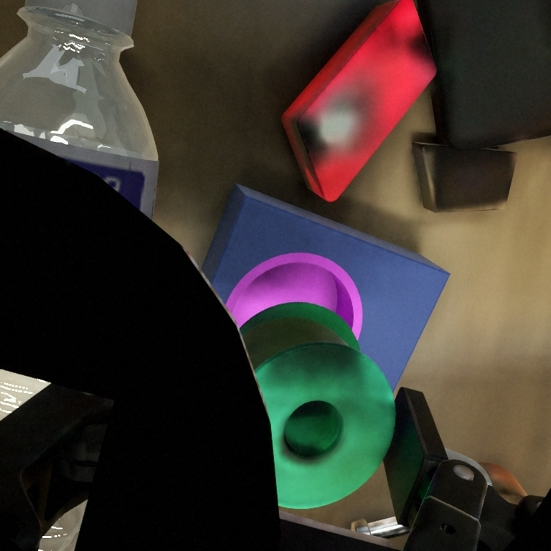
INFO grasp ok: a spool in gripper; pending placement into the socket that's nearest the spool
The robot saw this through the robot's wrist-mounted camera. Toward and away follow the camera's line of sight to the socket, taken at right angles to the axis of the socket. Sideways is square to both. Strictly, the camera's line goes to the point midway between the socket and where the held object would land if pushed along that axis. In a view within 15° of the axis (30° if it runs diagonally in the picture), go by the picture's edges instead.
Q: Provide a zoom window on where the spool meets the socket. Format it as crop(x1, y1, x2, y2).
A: crop(130, 160, 450, 480)
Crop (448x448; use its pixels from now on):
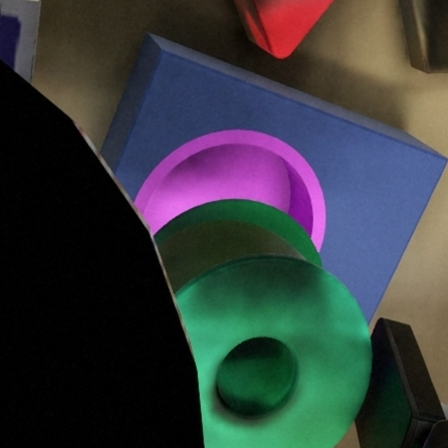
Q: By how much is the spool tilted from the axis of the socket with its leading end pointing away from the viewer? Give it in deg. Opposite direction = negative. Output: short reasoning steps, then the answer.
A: If it were straight, the spool would be seen about 29° from end-on
It's seen about 27° from end-on
Its back end leans 29 - 27 = 2° toward the viewer, so its leading end points away from the viewer
Answer: 2
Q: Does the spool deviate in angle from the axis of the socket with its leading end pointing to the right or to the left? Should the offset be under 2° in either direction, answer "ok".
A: ok
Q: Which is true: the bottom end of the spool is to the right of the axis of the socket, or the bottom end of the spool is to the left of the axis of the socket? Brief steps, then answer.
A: Leading end at [225, 297], socket at [227, 231]
Gap along the axis ≈ 36.3 mm
Pushed straight in, it lands at [197, 239]
Its miss has a component of 30.6 px to the left
Scale that way ≈ 3.61 px/mm
Offset = 30.6 / 3.61 = 8.5 mm
Answer: Left
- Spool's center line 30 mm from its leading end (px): [253, 359]
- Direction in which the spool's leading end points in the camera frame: [-0.16, -0.27, 0.95]
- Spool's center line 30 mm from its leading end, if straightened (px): [258, 362]
